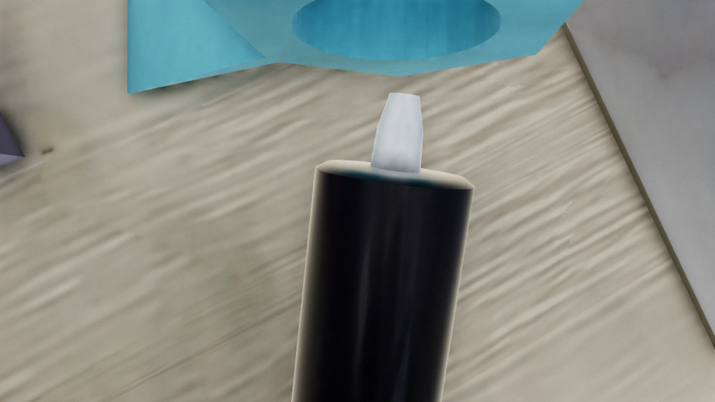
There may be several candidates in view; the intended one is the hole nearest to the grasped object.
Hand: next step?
Swing the grasped object's back end 7° to the right and 7° nearer to the camera, pivoting on its leading end. Shift the grasped object 3 mm nearer to the camera. Then guide it straight in.
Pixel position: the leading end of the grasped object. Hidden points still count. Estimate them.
[404, 94]
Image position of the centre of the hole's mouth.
[394, 30]
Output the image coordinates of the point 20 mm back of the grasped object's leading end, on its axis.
[387, 227]
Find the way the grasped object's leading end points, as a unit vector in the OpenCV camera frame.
[0.11, -0.98, -0.15]
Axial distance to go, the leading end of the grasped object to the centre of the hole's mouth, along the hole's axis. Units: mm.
8 mm
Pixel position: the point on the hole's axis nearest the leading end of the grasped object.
[393, 90]
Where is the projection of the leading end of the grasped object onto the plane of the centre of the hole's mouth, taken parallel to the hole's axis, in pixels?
[405, 37]
